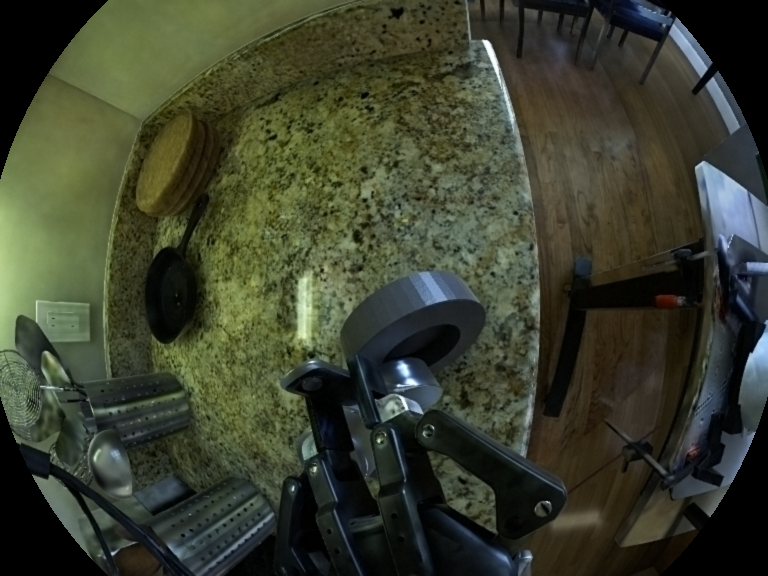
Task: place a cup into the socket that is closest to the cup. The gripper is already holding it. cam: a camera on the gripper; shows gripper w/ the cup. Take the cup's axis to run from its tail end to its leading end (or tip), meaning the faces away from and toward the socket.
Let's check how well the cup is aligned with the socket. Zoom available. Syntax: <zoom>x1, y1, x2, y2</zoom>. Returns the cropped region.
<zoom>270, 250, 490, 470</zoom>
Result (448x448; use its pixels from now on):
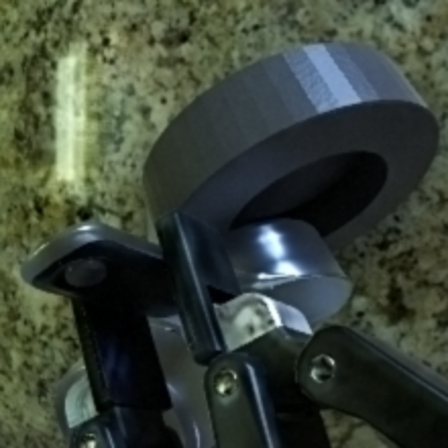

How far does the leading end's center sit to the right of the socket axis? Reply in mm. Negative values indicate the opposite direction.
-28

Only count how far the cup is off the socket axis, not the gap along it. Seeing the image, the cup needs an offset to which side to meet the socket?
The right

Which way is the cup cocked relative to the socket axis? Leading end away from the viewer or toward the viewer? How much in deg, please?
3 degrees away

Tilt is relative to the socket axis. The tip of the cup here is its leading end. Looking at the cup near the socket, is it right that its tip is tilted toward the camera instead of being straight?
No

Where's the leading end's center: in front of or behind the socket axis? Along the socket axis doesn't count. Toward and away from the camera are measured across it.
behind

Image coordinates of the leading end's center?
[247, 260]

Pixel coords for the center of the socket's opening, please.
[310, 209]

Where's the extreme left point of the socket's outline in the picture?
[230, 246]

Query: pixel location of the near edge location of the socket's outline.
[298, 168]

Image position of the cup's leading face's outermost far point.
[263, 284]

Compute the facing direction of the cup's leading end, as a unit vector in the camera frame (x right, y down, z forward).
[-0.33, -0.65, 0.68]

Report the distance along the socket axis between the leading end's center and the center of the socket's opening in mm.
5 mm

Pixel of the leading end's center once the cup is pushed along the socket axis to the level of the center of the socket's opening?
[242, 249]

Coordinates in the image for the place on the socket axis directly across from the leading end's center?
[316, 219]

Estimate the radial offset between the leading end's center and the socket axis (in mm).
29
